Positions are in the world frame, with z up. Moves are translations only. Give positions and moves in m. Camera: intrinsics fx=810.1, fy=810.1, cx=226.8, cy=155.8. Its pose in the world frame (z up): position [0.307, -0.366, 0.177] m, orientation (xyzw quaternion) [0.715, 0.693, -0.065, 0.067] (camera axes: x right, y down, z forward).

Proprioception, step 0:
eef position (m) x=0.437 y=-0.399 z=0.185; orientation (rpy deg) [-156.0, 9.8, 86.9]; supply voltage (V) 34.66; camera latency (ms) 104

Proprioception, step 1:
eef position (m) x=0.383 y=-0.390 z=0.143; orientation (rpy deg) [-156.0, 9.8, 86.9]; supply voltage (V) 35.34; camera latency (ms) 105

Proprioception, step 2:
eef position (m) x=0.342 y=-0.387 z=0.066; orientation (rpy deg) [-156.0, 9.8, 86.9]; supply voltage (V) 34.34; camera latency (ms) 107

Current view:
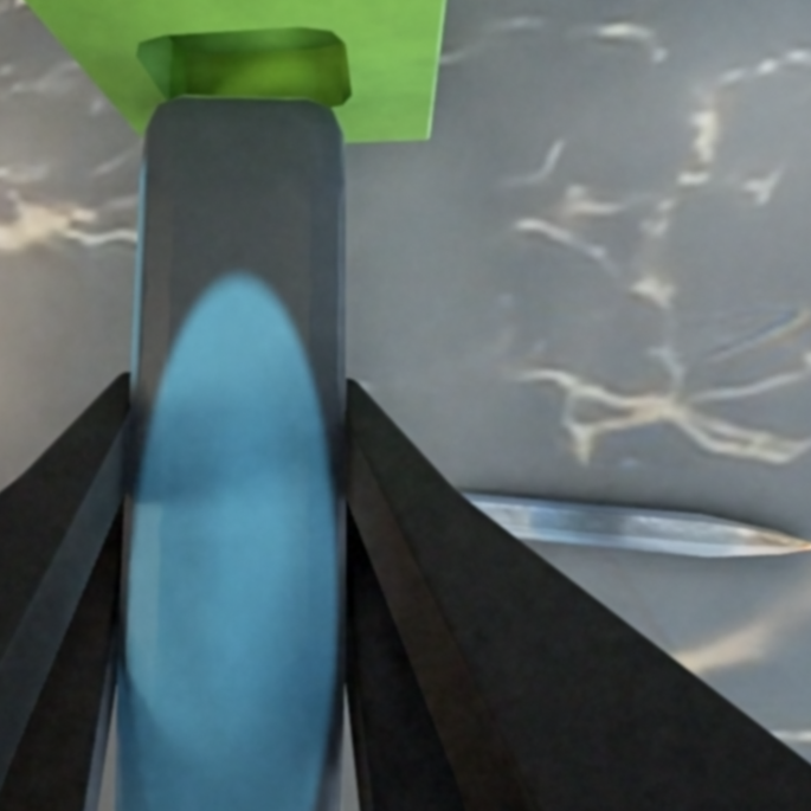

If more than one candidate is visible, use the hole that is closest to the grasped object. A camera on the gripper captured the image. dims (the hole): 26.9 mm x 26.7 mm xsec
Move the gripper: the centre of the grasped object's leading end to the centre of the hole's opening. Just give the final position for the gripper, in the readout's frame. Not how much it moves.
x=0.338 y=-0.386 z=0.069
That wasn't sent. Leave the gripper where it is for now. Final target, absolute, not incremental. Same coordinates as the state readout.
x=0.342 y=-0.387 z=0.066
